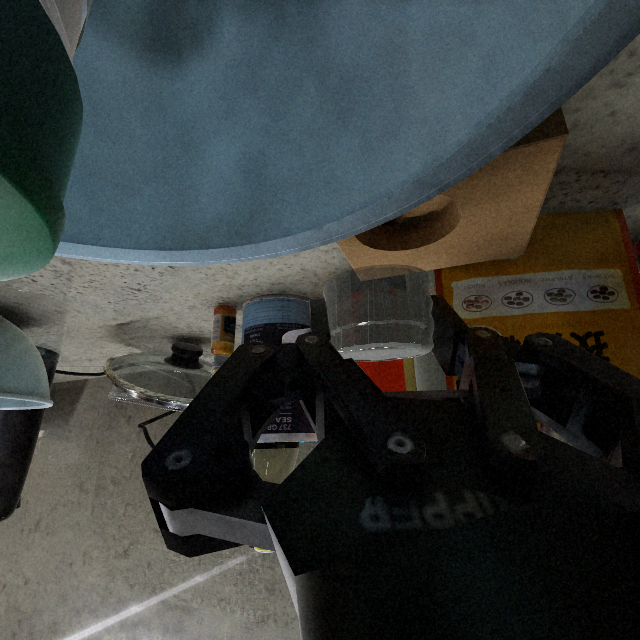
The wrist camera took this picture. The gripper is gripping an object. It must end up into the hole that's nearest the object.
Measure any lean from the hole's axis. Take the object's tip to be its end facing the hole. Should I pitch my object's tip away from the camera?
Yes.

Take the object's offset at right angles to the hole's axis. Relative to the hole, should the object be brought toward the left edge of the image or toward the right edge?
It should be brought toward the right edge.
